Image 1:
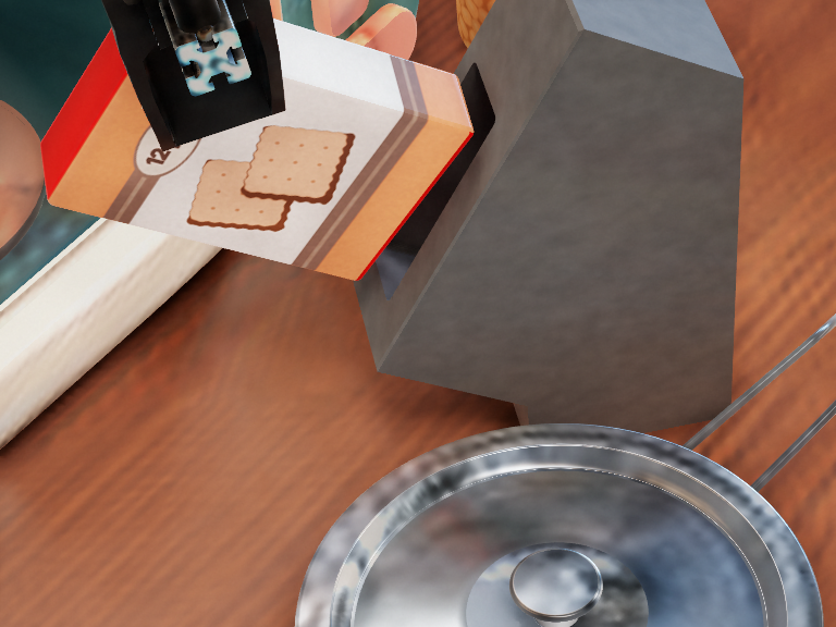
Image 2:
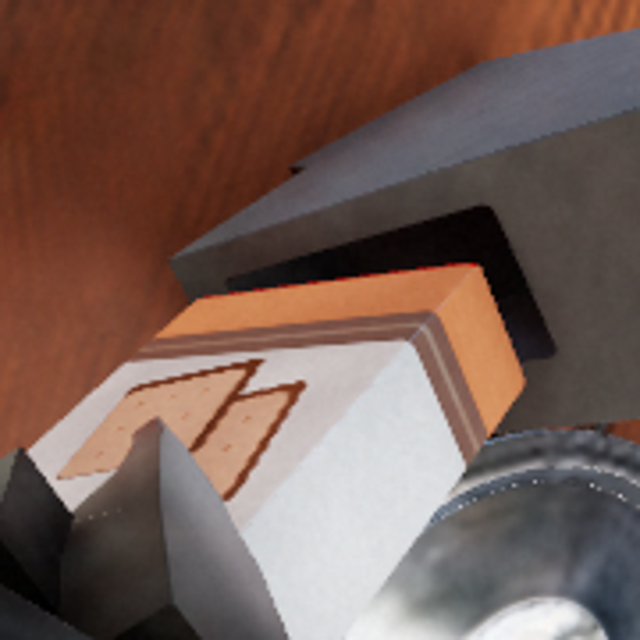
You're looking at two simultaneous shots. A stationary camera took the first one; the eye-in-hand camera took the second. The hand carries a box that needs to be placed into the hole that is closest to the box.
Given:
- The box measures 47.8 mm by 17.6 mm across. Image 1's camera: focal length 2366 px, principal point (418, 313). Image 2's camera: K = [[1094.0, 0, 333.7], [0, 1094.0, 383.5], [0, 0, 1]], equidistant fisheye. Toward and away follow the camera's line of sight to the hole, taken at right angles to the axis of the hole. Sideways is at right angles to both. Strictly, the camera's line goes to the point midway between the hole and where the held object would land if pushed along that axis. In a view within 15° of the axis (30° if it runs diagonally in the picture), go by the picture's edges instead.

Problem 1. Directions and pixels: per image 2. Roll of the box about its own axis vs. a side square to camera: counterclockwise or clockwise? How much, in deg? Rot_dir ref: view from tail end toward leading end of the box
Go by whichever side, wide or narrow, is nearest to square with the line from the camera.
Clockwise, 31°

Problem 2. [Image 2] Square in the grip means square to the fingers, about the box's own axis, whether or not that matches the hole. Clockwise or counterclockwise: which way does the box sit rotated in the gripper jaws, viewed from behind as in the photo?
Clockwise

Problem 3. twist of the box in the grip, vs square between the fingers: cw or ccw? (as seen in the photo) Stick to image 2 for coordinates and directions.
cw

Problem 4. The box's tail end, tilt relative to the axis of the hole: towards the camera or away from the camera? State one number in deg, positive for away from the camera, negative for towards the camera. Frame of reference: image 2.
-1

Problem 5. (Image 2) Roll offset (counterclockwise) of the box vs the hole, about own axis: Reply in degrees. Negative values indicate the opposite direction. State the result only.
-7

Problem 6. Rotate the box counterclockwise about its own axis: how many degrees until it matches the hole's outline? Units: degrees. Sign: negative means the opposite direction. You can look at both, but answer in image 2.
7

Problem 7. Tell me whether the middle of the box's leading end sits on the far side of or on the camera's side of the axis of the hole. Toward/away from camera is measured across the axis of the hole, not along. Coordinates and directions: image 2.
Far side
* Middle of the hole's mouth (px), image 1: (430, 183)
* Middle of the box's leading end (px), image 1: (409, 180)
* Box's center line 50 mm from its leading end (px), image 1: (197, 121)
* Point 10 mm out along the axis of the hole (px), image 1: (388, 171)
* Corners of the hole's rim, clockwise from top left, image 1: (474, 59), (496, 119), (387, 303), (370, 241)
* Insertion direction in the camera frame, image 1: [0.88, 0.21, 0.43]
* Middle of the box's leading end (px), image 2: (352, 334)
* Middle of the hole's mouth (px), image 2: (374, 313)
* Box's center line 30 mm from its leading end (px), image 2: (218, 477)
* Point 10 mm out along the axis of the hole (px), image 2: (330, 351)
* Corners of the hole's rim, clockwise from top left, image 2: (222, 279), (490, 202), (560, 356), (286, 398)
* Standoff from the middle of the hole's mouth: 4.8 mm
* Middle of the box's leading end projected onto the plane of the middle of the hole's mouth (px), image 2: (372, 316)
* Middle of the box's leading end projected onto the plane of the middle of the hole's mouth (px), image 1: (430, 186)
